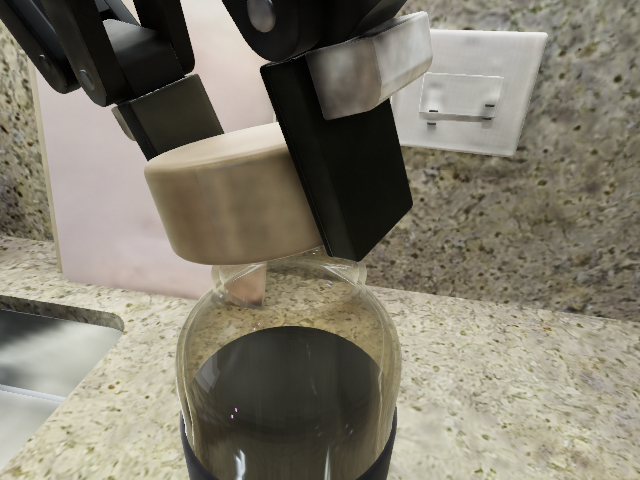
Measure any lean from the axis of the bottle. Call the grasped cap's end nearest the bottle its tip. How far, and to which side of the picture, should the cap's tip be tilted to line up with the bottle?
12.4° to the left

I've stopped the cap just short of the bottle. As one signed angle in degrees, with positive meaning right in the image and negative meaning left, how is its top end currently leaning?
-12.4°

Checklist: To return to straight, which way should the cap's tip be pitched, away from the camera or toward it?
The tip should be pitched 7.3° away from the camera.

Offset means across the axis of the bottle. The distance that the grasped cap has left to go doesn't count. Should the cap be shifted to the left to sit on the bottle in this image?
No

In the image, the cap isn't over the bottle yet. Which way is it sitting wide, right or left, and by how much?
Left, 3 mm

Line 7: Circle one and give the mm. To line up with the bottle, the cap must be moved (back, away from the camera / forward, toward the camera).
Back, away from the camera, 1 mm

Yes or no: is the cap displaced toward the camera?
Yes

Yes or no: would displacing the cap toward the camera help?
No
